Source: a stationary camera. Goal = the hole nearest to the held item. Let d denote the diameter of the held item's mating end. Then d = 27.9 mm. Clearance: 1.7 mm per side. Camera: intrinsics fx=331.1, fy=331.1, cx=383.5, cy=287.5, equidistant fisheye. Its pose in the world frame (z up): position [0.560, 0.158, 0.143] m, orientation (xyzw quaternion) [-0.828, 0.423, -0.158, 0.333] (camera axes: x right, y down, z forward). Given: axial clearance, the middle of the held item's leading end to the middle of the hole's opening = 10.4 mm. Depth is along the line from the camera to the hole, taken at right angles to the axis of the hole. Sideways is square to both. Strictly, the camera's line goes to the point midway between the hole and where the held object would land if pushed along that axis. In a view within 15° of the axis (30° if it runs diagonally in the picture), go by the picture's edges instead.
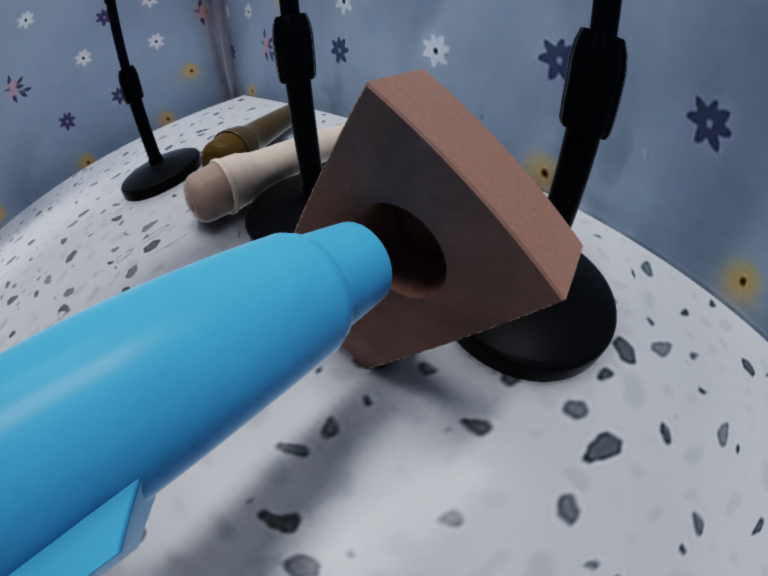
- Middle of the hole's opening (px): (396,253)
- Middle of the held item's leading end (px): (358,262)
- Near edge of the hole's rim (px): (427,227)
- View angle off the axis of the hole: 51 degrees
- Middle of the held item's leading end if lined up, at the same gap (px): (373,275)
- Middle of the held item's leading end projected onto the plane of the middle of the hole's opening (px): (382,242)

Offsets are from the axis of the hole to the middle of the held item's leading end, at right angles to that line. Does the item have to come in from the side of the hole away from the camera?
Yes

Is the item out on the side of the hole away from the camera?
Yes

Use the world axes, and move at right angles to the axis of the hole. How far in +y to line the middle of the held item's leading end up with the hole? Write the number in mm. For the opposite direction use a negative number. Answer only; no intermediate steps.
-5

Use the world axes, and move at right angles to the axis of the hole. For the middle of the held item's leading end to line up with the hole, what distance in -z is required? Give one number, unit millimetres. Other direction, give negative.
+2

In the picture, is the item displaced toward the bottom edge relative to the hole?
No

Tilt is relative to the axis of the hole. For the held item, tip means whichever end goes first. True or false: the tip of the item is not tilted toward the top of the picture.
True

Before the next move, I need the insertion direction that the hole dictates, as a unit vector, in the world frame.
[1.00, 0.00, 0.00]

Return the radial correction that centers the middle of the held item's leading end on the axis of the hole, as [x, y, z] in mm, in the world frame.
[0.0, -4.7, -2.0]

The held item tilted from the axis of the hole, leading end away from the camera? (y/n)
Yes

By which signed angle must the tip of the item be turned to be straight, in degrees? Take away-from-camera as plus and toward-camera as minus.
-13°

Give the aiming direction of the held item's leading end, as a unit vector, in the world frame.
[0.96, 0.01, -0.27]
